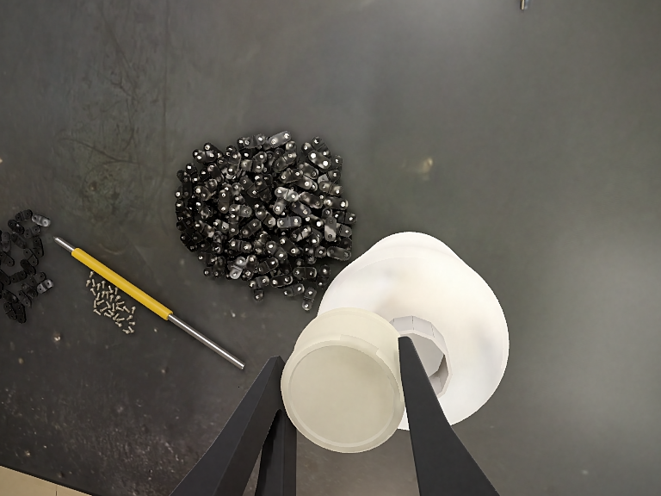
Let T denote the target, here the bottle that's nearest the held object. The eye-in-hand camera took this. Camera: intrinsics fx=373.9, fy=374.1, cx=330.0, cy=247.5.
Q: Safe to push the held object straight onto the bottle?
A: Not yet. Move the held object 21.8 mm right and 6.8 mm farther from the camera. Then slide it straight on.
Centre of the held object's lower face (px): (351, 361)
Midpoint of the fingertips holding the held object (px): (342, 357)
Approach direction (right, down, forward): [0.20, -0.08, 0.98]
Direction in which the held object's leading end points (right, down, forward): [0.19, -0.12, 0.98]
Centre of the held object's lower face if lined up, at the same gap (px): (410, 392)
